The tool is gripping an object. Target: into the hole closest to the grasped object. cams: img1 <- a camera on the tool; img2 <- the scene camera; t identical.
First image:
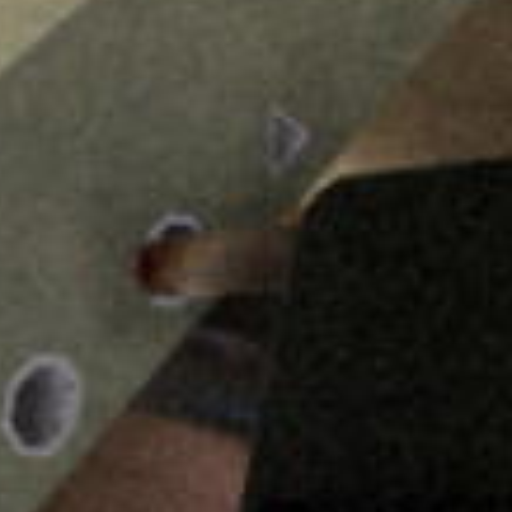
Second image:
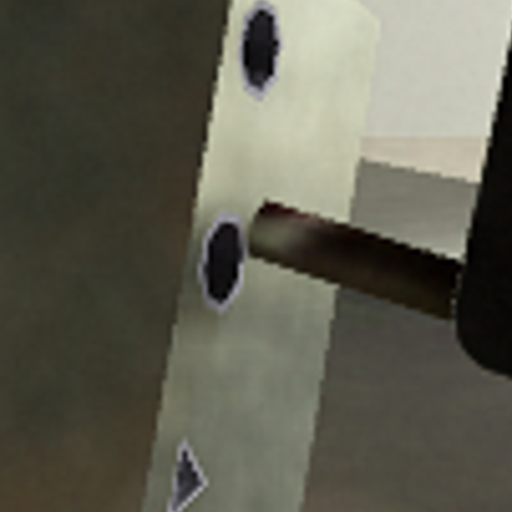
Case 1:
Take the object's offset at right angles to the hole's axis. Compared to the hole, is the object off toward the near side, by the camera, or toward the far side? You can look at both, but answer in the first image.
Toward the near side, 3.3 mm.
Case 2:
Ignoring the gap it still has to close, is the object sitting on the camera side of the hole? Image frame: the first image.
Yes
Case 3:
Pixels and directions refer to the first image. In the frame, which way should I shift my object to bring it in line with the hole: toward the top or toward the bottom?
top
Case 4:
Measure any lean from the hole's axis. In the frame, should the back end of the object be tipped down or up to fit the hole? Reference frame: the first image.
down
